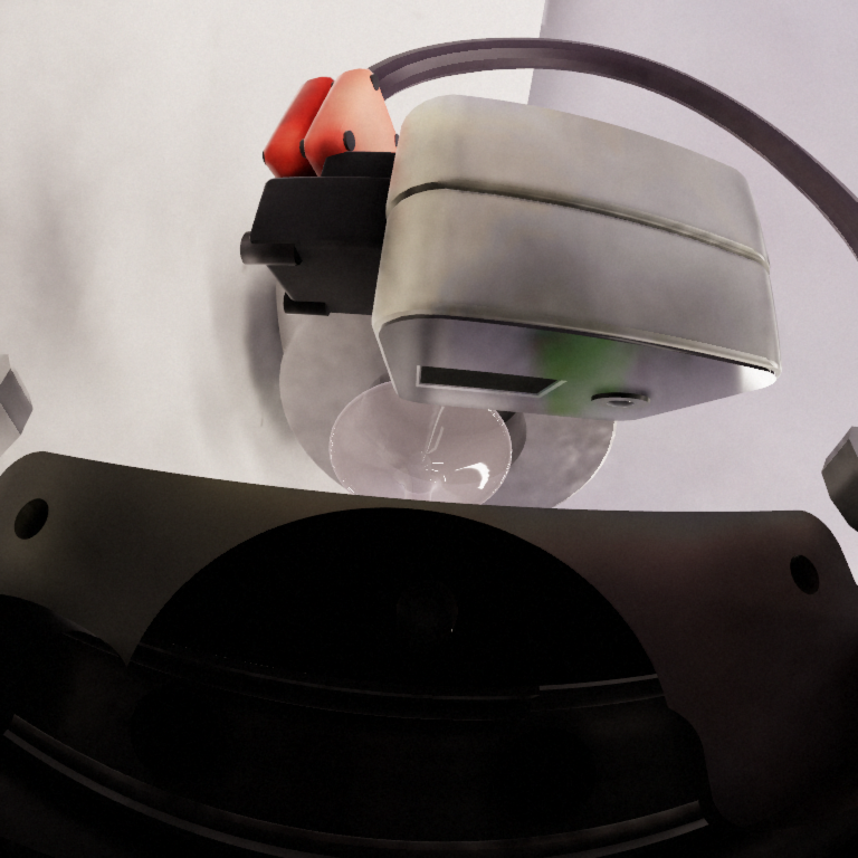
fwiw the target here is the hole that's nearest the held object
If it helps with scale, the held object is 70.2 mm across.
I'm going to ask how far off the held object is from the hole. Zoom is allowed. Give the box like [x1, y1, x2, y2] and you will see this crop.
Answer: [260, 250, 630, 620]
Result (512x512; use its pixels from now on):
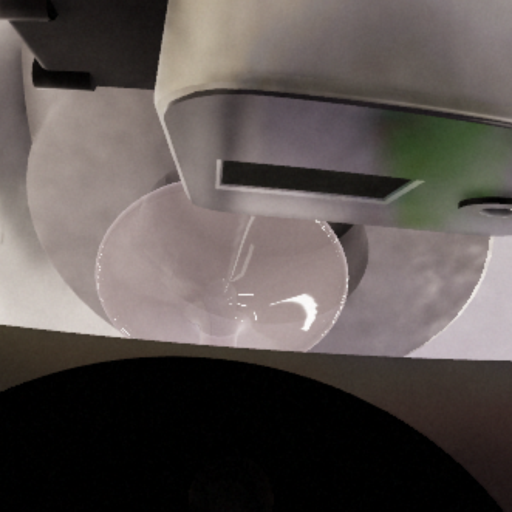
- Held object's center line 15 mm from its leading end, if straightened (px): (210, 325)
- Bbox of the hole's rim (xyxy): [137, 153, 368, 323]
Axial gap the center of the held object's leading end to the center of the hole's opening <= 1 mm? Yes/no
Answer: No
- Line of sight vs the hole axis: 45 degrees
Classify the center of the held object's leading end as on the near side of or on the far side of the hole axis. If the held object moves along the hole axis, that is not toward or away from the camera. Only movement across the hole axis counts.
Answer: Near side
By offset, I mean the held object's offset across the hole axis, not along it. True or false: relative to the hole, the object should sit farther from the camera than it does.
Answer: True
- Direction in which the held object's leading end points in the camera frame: [0.02, -0.60, 0.80]
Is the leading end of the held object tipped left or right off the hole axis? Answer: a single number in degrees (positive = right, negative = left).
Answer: -7
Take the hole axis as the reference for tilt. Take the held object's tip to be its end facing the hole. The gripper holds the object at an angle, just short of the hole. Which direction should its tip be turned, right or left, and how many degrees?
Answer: Right, 7 degrees
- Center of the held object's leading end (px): (221, 283)
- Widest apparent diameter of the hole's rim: 234 px
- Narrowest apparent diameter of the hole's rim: 166 px
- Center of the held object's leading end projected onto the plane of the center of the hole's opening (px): (232, 237)
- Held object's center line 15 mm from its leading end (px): (219, 321)
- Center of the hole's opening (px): (250, 250)
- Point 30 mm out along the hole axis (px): (234, 327)
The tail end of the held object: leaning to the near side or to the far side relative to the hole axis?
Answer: Near side
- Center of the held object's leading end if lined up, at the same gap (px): (240, 297)
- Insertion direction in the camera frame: [0.17, -0.69, 0.70]
